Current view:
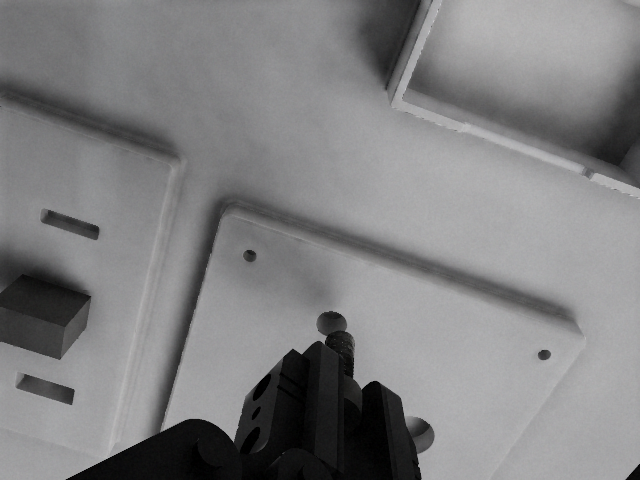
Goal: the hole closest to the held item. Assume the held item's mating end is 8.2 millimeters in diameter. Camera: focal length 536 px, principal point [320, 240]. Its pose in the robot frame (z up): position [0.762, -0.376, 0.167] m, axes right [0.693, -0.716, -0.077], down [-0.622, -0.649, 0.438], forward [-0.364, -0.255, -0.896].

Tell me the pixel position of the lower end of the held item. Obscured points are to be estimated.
[339, 342]
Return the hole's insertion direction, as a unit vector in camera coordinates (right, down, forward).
[0.08, -0.44, 0.90]
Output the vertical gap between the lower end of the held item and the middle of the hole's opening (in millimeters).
10.2 mm
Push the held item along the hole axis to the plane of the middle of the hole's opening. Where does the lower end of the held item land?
[341, 321]
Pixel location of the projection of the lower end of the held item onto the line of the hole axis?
[329, 345]
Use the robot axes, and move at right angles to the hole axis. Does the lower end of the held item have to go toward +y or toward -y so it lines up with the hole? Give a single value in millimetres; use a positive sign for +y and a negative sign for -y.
1.1
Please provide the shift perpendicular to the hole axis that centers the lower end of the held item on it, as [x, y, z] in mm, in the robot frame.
[-3.0, 1.1, 0.0]
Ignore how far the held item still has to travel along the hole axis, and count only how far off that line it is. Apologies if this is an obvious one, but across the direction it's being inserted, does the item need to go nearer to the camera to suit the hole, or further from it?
further
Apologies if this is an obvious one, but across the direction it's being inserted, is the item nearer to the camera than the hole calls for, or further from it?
nearer
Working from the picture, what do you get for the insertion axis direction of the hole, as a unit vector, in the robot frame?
[0.00, 0.00, -1.00]
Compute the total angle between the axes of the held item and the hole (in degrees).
0 degrees
